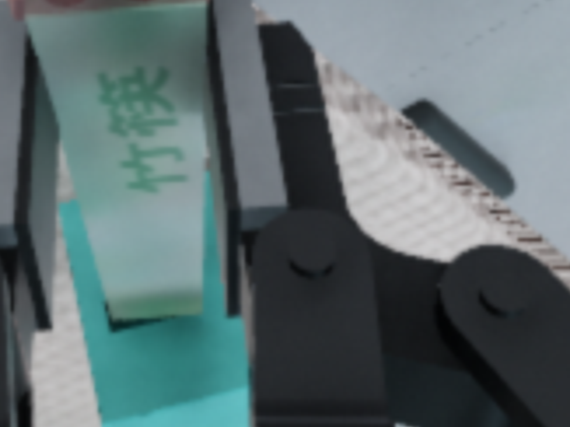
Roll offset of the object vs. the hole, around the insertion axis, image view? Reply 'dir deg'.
cw 10
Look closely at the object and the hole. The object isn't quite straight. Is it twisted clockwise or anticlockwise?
clockwise
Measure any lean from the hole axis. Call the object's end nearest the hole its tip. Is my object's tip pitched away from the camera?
Yes.
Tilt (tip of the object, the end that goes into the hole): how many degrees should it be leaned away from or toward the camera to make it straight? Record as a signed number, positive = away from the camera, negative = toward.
-12°
